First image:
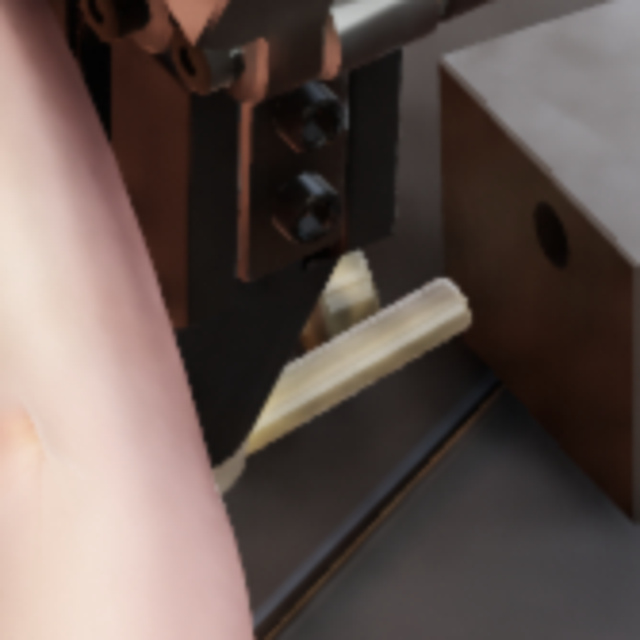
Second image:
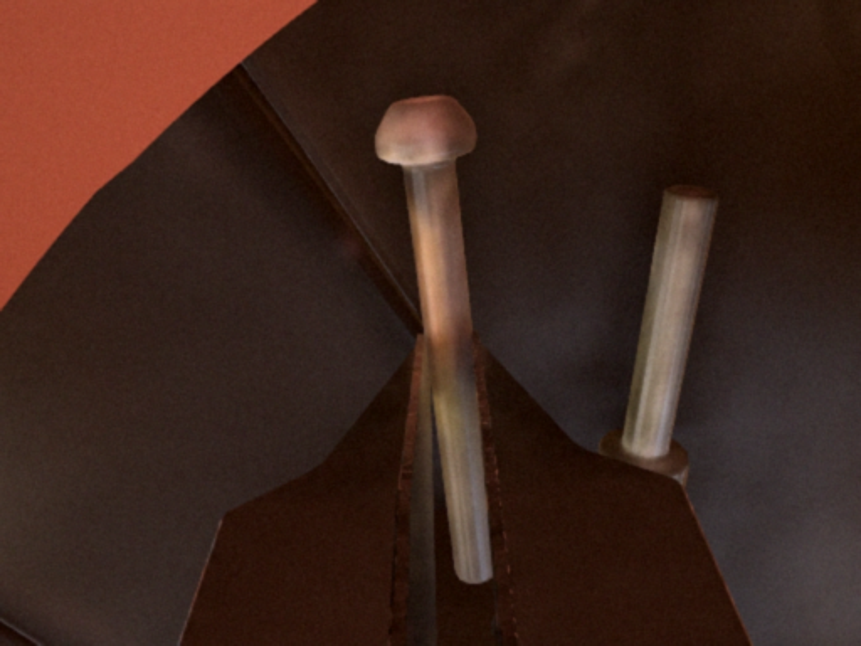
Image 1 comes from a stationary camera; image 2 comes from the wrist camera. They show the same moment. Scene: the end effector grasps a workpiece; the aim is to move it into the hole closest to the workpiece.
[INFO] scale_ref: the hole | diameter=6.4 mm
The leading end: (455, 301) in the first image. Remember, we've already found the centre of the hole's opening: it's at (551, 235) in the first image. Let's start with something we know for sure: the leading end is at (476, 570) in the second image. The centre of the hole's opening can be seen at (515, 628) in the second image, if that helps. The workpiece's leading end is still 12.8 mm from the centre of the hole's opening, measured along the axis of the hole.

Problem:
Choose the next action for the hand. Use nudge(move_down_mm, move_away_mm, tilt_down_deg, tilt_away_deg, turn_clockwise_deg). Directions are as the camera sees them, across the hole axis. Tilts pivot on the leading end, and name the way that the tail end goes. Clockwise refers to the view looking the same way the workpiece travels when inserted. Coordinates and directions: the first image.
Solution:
nudge(-2.8, 5.6, -11, 0, 0)
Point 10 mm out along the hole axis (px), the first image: (451, 269)
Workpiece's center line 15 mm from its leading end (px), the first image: (314, 383)
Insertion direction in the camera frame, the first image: [0.87, -0.31, 0.39]
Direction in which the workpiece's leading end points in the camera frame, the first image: [0.80, -0.47, 0.38]
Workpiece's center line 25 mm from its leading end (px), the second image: (454, 383)
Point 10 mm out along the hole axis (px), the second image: (521, 573)
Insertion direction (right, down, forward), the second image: [-0.02, 0.87, 0.48]
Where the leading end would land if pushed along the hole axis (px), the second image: (471, 643)
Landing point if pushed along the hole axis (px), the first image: (585, 257)
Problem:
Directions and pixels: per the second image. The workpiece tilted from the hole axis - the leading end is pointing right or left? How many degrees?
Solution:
9° right
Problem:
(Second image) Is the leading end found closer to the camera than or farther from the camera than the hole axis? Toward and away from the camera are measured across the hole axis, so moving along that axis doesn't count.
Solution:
Closer
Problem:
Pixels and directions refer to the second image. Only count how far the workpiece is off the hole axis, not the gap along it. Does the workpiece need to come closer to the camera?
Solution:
No.
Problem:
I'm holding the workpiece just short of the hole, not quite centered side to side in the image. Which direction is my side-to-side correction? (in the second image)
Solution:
Rightward.
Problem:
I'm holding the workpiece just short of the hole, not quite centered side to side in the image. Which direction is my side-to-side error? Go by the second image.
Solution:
Leftward.
